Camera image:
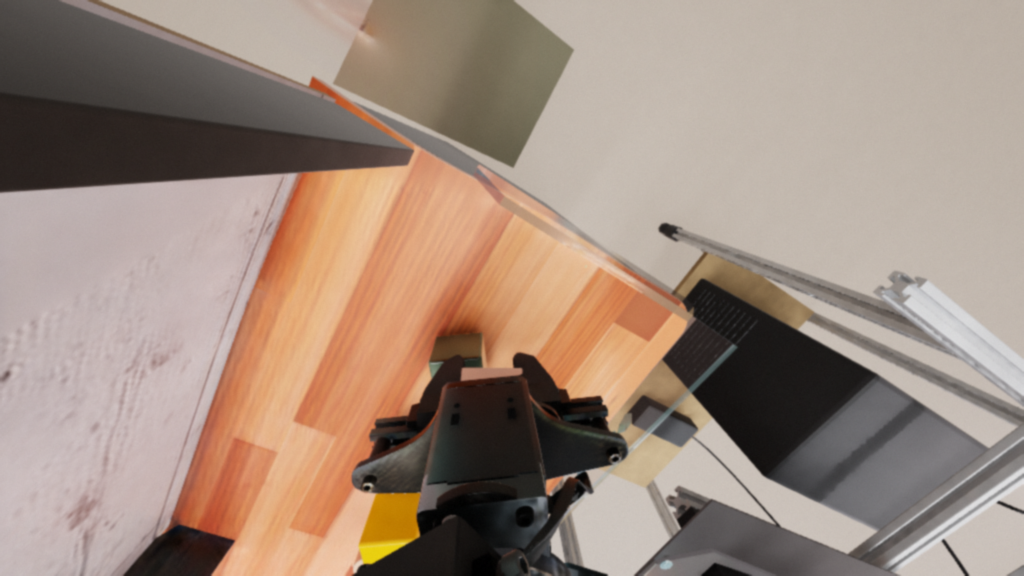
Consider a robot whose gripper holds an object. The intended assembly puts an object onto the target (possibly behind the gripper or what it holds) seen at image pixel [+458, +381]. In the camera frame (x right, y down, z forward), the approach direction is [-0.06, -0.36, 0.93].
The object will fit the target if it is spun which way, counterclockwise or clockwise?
counterclockwise
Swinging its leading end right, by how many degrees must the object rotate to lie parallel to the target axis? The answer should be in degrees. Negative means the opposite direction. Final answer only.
1
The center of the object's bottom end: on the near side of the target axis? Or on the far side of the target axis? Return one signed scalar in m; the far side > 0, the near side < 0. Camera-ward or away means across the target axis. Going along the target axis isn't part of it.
-0.0094
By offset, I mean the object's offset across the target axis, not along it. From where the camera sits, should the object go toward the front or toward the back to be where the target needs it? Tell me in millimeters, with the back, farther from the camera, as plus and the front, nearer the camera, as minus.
+9.4 mm
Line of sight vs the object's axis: 39 deg
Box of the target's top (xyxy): [427, 356, 487, 404]
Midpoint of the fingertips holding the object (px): [490, 370]
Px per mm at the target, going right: 1.8
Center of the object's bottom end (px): [491, 391]
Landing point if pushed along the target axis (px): [490, 368]
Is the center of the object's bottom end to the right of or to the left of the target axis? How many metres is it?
0.0180 m right
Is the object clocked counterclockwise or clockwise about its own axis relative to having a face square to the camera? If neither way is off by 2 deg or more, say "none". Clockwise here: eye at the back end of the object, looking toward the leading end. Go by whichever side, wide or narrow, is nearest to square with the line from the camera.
Clockwise
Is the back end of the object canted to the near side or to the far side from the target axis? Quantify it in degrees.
0 deg
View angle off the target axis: 37 deg
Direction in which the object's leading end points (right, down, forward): [-0.07, -0.37, 0.93]
